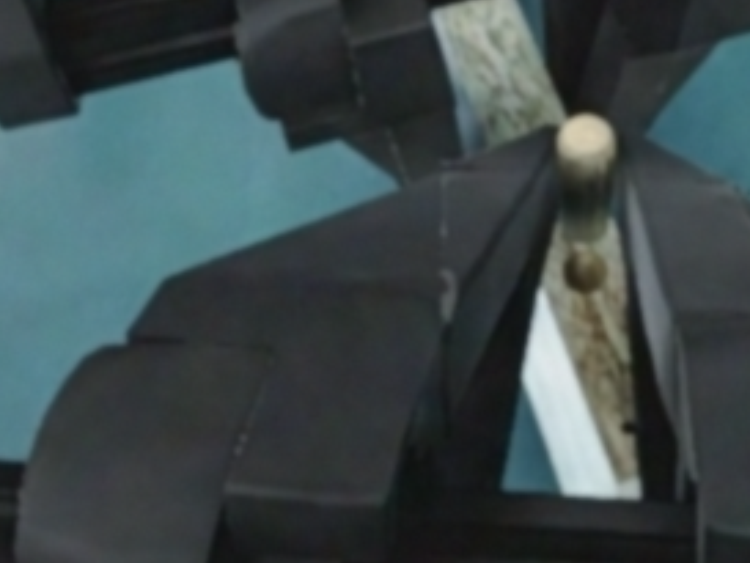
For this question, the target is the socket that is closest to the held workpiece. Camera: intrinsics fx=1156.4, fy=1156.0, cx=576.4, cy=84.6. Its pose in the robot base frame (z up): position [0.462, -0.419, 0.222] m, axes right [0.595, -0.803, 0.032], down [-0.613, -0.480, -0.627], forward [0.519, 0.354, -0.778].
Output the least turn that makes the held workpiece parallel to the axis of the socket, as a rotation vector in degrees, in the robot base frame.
[1, 1, 0]
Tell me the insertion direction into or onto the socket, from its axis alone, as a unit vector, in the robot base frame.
[0.00, 0.00, -1.00]
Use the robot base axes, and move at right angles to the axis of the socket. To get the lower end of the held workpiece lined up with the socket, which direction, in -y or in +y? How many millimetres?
1 mm +y
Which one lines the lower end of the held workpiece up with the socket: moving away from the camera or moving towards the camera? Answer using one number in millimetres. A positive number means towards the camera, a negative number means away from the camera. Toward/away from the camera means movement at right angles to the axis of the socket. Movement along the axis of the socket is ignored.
-2
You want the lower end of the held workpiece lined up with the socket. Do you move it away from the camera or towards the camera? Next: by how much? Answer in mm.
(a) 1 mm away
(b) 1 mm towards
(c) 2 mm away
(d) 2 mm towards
c
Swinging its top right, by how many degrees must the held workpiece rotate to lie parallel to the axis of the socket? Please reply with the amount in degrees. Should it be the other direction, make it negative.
1
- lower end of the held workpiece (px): [584, 228]
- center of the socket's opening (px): [585, 271]
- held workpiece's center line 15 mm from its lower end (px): [585, 172]
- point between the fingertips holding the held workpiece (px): [590, 137]
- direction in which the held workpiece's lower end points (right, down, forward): [-0.01, 0.63, 0.78]
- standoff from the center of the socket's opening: 17 mm
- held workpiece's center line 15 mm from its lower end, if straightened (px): [588, 172]
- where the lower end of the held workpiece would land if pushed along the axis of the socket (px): [580, 283]
